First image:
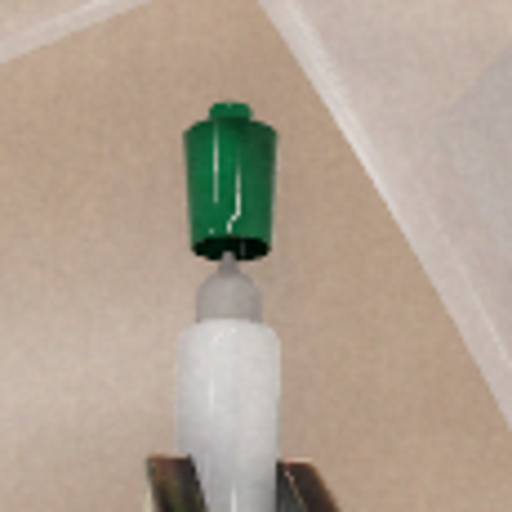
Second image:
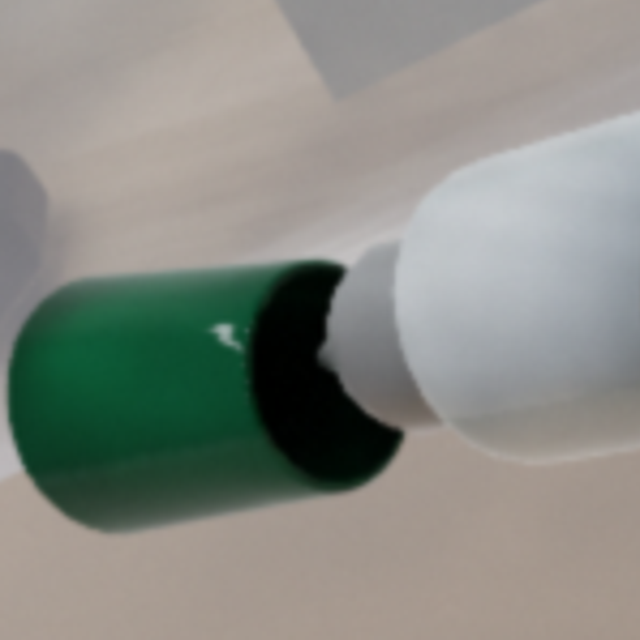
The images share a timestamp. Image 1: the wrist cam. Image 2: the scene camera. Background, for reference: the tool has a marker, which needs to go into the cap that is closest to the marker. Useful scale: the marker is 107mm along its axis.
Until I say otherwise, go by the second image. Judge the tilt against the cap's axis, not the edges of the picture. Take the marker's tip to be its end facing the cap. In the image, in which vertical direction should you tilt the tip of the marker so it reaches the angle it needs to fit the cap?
Up
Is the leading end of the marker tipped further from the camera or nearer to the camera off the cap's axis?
further
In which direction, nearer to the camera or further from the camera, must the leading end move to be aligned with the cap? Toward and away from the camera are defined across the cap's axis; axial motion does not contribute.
further
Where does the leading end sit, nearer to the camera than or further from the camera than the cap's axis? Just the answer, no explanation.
nearer
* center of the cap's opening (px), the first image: [231, 249]
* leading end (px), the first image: [228, 252]
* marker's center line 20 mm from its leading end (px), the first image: [228, 361]
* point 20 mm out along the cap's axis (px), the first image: [230, 359]
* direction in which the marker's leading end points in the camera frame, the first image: [0.06, -0.97, 0.25]
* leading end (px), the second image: [323, 357]
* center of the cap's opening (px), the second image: [333, 376]
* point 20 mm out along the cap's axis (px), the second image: [577, 343]
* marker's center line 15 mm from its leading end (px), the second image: [494, 318]
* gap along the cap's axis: 1.3 mm
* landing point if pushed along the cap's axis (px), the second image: [308, 359]
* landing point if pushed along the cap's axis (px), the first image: [228, 244]
